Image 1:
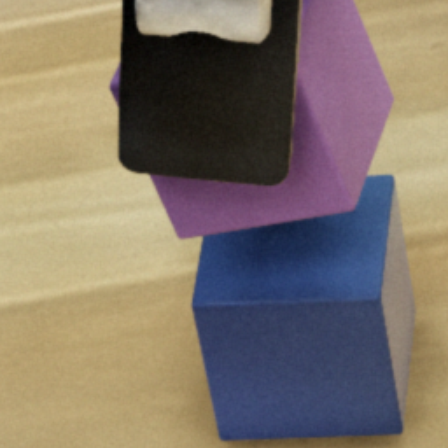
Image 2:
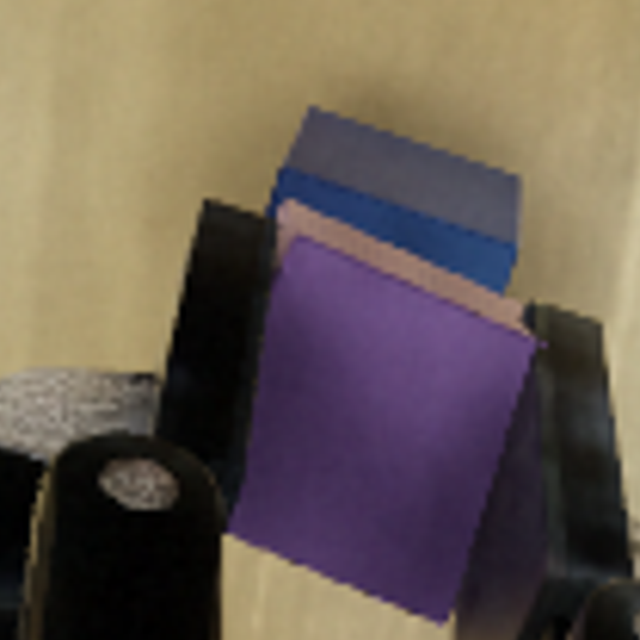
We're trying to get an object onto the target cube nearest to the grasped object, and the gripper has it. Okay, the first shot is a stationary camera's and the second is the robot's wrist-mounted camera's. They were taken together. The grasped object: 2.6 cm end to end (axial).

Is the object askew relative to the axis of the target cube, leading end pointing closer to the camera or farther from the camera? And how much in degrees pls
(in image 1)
closer, 8°
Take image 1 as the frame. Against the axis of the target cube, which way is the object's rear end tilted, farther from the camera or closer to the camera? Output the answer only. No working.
farther
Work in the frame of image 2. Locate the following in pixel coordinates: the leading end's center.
(350, 372)
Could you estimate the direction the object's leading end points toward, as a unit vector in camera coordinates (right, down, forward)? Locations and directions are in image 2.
[-0.07, -0.13, 0.99]
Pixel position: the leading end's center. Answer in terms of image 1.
(288, 170)
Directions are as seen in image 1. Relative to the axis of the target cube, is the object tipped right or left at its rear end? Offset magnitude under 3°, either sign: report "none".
left
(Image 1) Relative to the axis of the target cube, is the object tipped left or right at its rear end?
left
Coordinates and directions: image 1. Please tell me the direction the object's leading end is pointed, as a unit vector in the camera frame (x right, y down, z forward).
[0.35, 0.79, 0.51]
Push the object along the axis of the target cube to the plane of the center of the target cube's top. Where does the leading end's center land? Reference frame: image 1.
(300, 236)
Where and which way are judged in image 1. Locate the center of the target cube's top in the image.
(293, 237)
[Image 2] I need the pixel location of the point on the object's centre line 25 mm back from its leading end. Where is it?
(371, 432)
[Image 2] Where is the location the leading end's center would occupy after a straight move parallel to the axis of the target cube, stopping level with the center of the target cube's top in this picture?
(361, 329)
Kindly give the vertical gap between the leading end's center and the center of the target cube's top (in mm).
12 mm
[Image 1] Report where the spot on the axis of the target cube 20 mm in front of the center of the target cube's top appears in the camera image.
(272, 122)
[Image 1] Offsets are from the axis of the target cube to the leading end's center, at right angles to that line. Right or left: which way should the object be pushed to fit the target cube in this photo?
It should be pushed to the left.
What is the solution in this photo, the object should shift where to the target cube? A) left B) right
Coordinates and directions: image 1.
A
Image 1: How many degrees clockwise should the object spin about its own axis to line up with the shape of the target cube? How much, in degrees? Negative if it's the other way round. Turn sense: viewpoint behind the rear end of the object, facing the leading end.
-7
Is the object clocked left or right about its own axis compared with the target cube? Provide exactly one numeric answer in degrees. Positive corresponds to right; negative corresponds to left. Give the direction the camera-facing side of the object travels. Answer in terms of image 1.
-7
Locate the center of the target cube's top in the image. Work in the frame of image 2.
(361, 320)
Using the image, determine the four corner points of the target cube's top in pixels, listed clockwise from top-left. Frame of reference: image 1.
(210, 180), (396, 171), (380, 297), (188, 305)
